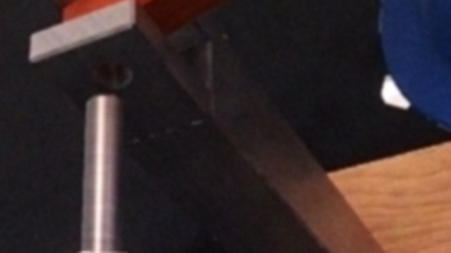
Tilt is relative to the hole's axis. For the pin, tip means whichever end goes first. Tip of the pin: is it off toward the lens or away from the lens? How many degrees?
Toward the lens, 7°

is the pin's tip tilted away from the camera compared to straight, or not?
no

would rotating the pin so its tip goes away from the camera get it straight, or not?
yes

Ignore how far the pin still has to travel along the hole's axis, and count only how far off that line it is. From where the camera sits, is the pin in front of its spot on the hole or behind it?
in front

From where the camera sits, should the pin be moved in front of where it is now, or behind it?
behind

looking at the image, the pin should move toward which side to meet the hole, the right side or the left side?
the right side

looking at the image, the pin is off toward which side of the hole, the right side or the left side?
the left side
